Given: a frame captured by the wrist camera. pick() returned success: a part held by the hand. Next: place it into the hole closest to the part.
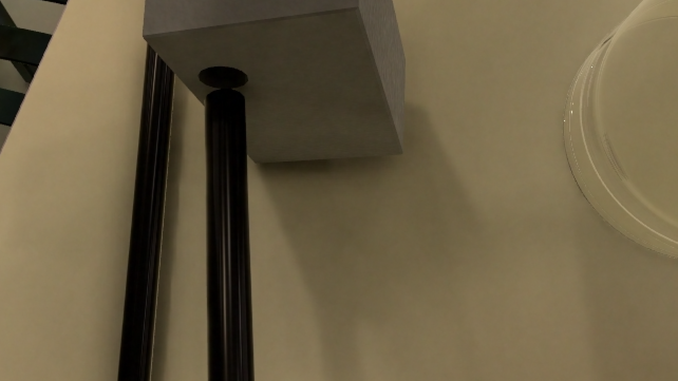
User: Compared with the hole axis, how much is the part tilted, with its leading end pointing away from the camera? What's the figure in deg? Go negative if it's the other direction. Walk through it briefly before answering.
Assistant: If it were straight, the part would be seen about 66° from end-on
It's seen about 55° from end-on
Its back end leans 66 - 55 = 11° closer to the camera, so its leading end points farther from the camera
So: 11
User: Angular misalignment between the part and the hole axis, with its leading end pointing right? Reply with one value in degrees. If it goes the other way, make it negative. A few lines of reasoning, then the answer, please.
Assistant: Leading end at (224, 101)
50 mm back along its center line: (228, 264)
If it were straight, that would be at (213, 275)
The difference has a component of 13.9 px right
At about 3.78 px/mm, that's 13.9 / 3.78 = 3.7 mm
Its back end leans asin(3.7 / 50) = 4° that way, so its leading end points left
So: -4
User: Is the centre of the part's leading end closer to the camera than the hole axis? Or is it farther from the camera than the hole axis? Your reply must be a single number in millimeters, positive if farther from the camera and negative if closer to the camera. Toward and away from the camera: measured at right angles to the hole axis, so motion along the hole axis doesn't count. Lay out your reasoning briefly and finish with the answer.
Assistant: Leading end at (224, 101), hole at (223, 77)
Gap along the axis ≈ 3.8 mm
Pushed straight in, it lands at (225, 88)
Its miss has a component of 10.1 px farther from the camera
Scale that way ≈ 1.57 px/mm
Offset = 10.1 / 1.57 = 6.4 mm
So: 6.4
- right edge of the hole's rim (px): (248, 79)
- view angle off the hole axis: 65°
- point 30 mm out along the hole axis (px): (216, 183)
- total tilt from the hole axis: 12°
